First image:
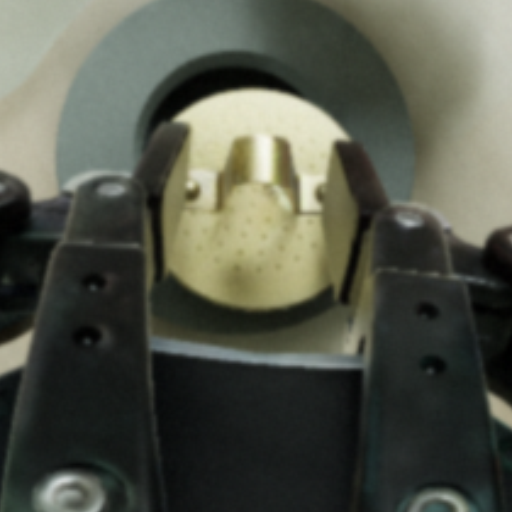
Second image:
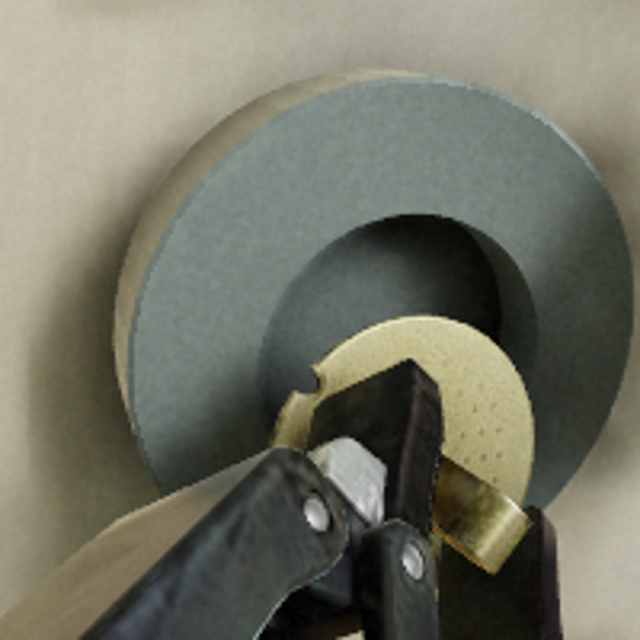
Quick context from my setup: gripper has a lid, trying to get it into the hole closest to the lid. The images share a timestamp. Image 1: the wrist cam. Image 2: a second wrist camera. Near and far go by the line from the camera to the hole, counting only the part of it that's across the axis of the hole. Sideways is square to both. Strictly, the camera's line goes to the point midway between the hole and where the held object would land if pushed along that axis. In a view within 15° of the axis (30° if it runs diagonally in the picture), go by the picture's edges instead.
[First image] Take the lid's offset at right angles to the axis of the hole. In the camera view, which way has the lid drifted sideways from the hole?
To the right
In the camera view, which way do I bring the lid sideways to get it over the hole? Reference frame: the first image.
To the left
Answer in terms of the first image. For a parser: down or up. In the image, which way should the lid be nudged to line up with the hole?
up
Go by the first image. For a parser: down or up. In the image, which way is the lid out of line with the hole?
down
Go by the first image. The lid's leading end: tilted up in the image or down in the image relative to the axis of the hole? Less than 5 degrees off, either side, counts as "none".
Down
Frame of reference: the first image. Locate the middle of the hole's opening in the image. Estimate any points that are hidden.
(236, 149)
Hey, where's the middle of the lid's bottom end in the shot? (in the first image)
(256, 196)
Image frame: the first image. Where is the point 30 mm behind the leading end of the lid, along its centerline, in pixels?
(266, 154)
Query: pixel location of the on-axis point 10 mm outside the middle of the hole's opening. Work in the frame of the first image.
(236, 143)
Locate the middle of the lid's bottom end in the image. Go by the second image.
(403, 472)
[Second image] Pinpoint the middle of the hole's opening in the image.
(404, 367)
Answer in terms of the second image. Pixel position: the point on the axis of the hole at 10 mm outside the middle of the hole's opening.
(424, 384)
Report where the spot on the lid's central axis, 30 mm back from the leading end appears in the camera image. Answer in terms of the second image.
(502, 523)
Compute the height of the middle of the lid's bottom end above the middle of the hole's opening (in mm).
17.7 mm
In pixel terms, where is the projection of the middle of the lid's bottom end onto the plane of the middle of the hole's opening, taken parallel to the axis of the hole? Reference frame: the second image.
(370, 434)
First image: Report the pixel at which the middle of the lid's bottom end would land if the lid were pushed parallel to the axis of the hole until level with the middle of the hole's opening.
(253, 200)
